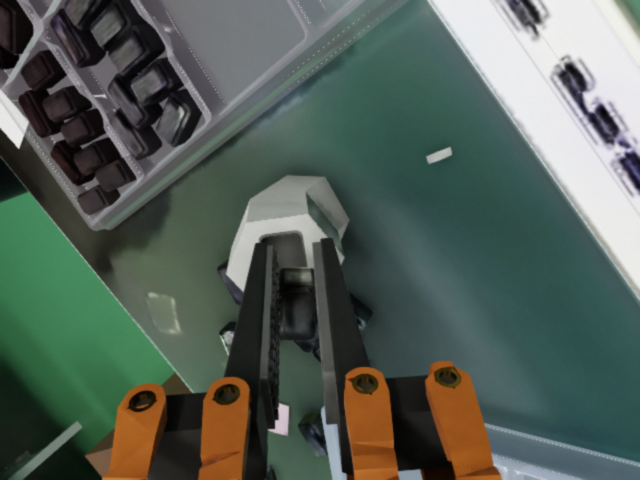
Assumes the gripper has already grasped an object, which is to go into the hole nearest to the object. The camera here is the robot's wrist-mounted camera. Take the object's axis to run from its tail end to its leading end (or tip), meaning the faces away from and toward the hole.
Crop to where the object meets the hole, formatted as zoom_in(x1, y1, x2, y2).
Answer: zoom_in(210, 200, 370, 360)
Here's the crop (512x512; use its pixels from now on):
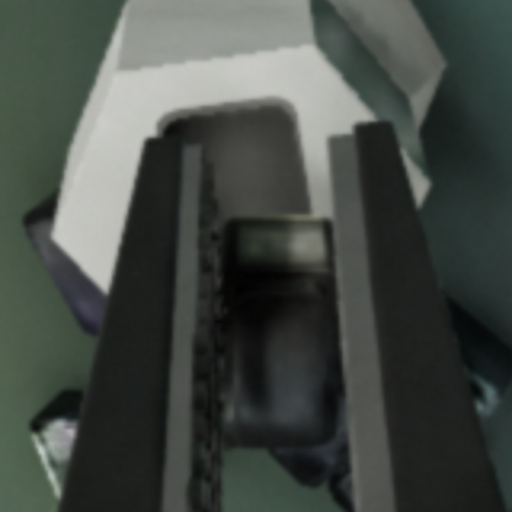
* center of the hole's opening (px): (241, 213)
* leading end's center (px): (277, 303)
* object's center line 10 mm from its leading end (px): (279, 356)
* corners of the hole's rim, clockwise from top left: (158, 121), (290, 102), (319, 299), (196, 316)
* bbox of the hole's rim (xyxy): [158, 102, 319, 316]
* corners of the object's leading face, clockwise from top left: (218, 213), (339, 213), (332, 387), (219, 388)
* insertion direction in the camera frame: [-0.07, -0.42, 0.91]
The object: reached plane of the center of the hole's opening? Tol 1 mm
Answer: no
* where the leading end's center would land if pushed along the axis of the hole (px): (273, 238)
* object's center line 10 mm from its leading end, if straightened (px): (280, 347)
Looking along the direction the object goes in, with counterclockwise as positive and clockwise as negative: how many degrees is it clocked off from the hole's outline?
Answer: -8.7°
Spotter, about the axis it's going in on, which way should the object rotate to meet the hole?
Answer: Counterclockwise
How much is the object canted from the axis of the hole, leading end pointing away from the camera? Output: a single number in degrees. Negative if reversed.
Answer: -6.9
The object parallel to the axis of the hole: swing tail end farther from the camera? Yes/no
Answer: no
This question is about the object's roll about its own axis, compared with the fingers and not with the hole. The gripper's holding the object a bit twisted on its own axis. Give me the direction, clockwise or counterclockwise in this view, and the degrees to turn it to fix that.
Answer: Counterclockwise, 5.0°
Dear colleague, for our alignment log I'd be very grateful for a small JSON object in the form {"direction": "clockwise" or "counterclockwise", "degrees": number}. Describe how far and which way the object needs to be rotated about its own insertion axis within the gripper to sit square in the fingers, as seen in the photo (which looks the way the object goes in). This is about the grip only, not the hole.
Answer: {"direction": "counterclockwise", "degrees": 5.0}
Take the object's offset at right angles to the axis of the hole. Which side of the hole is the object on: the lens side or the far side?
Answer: the far side
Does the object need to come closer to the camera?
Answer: Yes.
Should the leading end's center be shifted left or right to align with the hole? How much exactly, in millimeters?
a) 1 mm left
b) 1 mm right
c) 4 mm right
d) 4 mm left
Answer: d
